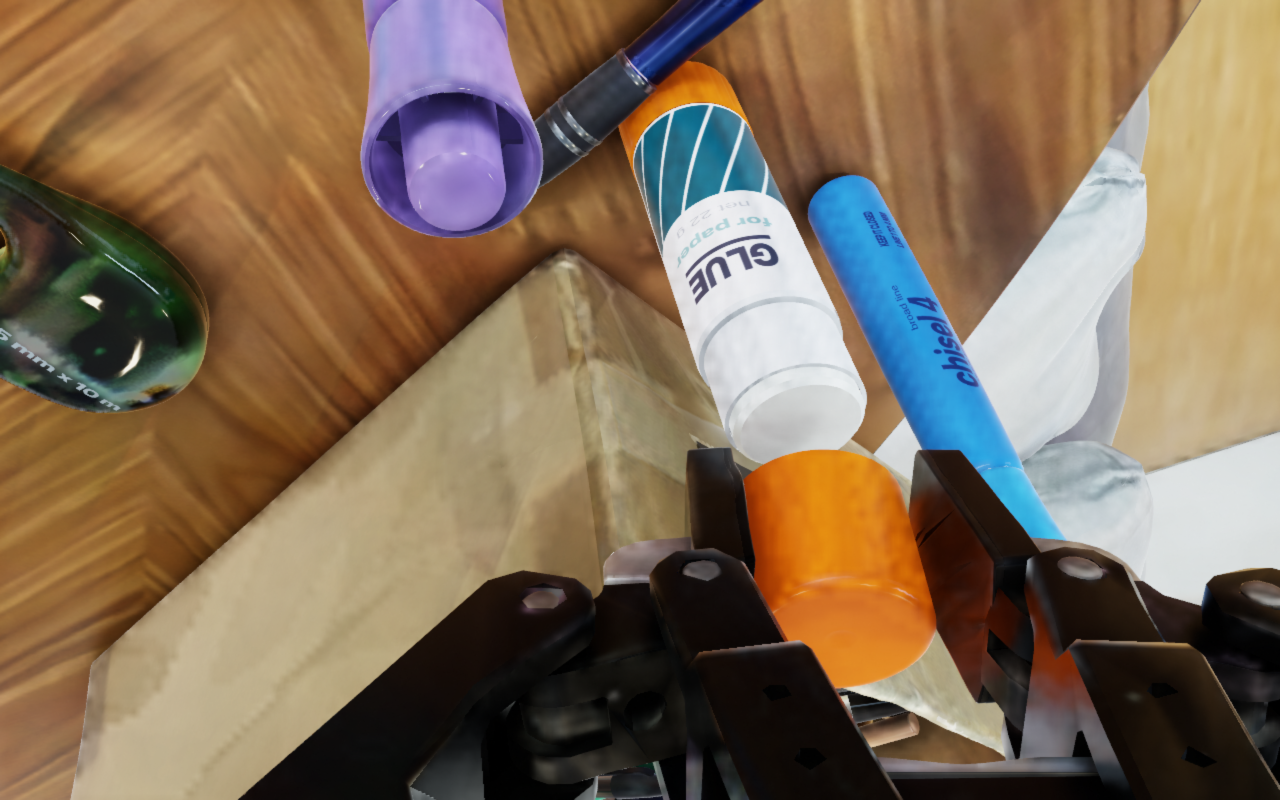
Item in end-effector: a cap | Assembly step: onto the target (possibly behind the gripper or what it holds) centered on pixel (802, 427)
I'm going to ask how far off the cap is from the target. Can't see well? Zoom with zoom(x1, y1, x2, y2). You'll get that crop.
zoom(590, 310, 980, 700)
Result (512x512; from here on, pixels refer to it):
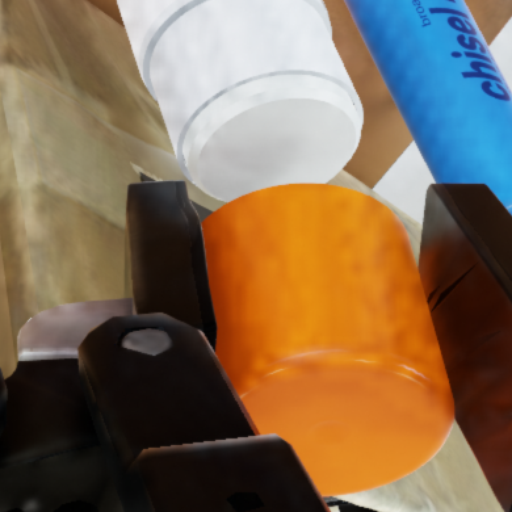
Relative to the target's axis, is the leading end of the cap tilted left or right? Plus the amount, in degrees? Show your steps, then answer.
Leading end at [295, 259]
20 mm back along its center line: [317, 394]
If it were straight, that would be at [347, 400]
The difference has a component of 25.4 px left
At about 9.0 px/mm, that's 25.4 / 9.0 = 2.8 mm
Its rear end leans asin(2.8 / 20) = 8° that way, so its leading end points right
Answer: Right, 8°
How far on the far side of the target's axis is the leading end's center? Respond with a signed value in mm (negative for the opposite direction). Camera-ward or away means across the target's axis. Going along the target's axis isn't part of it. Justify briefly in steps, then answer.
Leading end at [295, 259], target at [278, 154]
Gap along the axis ≈ 15.0 mm
Pushed straight on, it lands at [261, 168]
Its miss has a component of 7.1 px farther from the camera
Scale that way ≈ 4.79 px/mm
Offset = 7.1 / 4.79 = 1.5 mm
Answer: 1.5
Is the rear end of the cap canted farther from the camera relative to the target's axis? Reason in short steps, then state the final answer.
If it were straight, the cap would be seen about 56° from end-on
It's seen about 49° from end-on
Its rear end leans 56 - 49 = 7° closer to the camera, so its leading end points farther from the camera
Answer: No
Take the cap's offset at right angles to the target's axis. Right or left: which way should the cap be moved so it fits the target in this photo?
right
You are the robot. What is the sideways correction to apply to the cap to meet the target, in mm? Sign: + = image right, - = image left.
+2.6 mm
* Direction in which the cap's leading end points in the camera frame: [0.00, -0.67, 0.74]
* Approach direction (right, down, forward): [-0.18, -0.72, 0.67]
